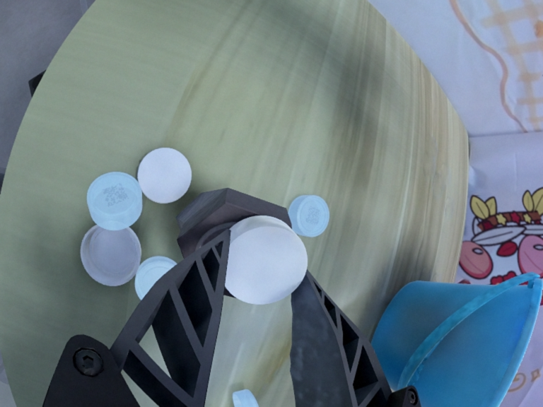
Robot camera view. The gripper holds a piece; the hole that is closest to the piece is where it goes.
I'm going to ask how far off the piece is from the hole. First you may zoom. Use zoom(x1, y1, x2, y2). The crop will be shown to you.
zoom(170, 140, 360, 330)
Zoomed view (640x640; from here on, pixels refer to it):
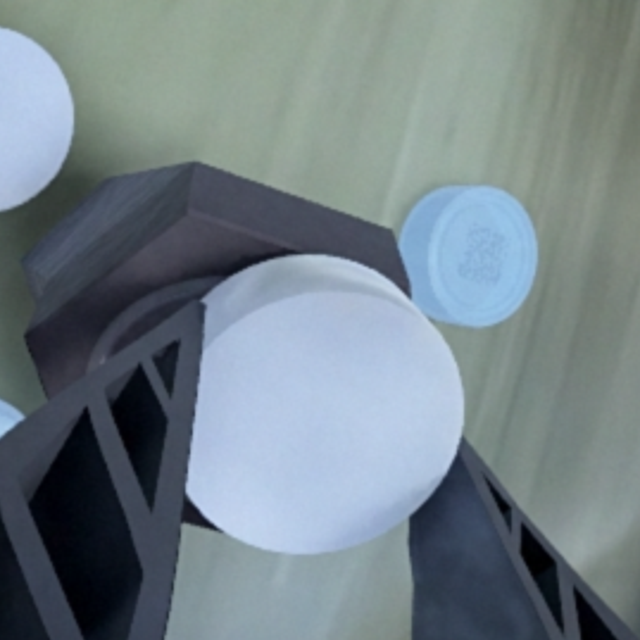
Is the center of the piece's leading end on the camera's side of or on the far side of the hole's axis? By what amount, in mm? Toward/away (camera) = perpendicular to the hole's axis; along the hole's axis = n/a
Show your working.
Leading end at (301, 386), hole at (232, 405)
Gap along the axis ≈ 5.1 mm
Pushed straight in, it lands at (299, 361)
Its miss has a component of 42.8 px towards the camera
Scale that way ≈ 6.34 px/mm
Offset = 42.8 / 6.34 = 6.8 mm
Final answer: 6.8 mm to the camera's side
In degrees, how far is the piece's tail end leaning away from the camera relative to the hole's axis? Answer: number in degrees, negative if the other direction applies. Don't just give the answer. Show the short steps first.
Leading end at (301, 386)
10 mm back along its center line: (319, 425)
If it were straight, that would be at (306, 442)
The difference has a component of 14.7 px towards the camera
At about 7.0 px/mm, that's 14.7 / 7.0 = 2.1 mm
Its tail end leans asin(2.1 / 10) = 12° that way, so its leading end points away from the camera
Final answer: -12
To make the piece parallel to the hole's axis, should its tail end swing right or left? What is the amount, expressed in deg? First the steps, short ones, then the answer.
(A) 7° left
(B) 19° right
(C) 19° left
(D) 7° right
Leading end at (301, 386)
10 mm back along its center line: (319, 425)
If it were straight, that would be at (306, 442)
The difference has a component of 12.6 px right
At about 9.35 px/mm, that's 12.6 / 9.35 = 1.3 mm
Its tail end leans asin(1.3 / 10) = 7° that way, so its leading end points left
Final answer: A
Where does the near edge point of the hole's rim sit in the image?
(226, 287)
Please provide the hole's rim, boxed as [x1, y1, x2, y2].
[96, 287, 368, 500]
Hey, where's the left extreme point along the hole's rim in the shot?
(97, 404)
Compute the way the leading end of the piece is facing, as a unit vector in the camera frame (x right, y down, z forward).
[-0.23, -0.22, 0.95]
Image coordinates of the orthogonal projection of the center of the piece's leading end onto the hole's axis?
(231, 430)
